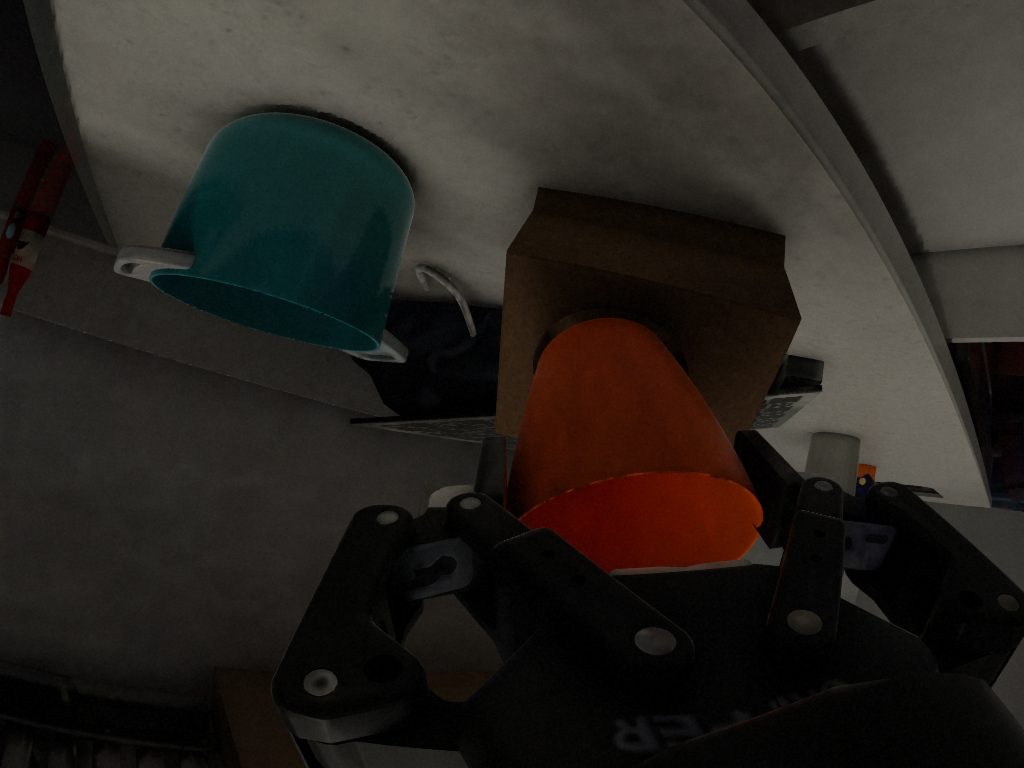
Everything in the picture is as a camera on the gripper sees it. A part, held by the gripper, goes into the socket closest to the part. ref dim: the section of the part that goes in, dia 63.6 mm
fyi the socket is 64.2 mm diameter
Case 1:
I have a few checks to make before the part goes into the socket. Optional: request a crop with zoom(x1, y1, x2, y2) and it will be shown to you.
zoom(250, 200, 750, 700)
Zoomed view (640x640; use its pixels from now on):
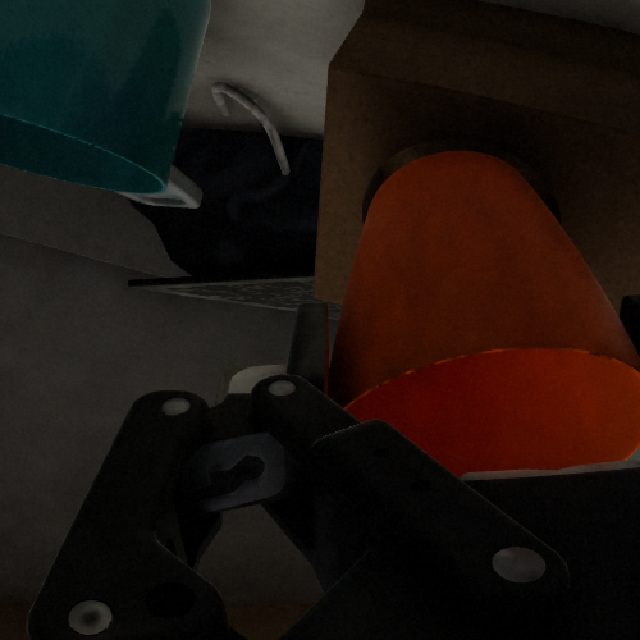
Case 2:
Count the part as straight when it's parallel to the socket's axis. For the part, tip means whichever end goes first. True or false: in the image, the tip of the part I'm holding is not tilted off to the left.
False
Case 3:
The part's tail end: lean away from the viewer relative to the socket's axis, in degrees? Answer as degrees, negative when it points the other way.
2
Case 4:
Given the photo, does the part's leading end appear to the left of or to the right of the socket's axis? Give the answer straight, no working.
Left
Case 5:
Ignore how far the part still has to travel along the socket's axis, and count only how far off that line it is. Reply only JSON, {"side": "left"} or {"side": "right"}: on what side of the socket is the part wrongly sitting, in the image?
{"side": "left"}
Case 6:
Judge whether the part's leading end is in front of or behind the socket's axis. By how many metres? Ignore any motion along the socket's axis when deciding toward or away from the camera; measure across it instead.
0.0086 m in front
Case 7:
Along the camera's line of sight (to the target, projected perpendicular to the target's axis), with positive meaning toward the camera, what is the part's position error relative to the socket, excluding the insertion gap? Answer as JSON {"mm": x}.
{"mm": 8.6}
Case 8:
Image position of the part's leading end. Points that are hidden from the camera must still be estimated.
[451, 216]
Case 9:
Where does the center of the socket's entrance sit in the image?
[460, 226]
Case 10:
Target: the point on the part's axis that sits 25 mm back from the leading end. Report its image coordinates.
[462, 276]
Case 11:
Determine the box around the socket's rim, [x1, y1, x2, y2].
[362, 139, 561, 298]
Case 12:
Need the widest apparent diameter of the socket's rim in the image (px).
200
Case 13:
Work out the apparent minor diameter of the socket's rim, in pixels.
157
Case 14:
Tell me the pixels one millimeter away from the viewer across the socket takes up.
2.4
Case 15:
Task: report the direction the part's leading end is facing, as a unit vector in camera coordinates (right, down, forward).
[0.00, -0.68, 0.73]
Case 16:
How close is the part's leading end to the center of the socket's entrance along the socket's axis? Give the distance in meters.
0.0070 m
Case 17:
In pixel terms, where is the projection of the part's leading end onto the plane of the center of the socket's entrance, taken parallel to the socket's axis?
[454, 202]
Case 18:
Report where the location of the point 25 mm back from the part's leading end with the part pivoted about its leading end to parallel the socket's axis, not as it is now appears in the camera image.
[438, 272]
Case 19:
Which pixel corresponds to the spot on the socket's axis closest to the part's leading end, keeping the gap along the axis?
[457, 240]
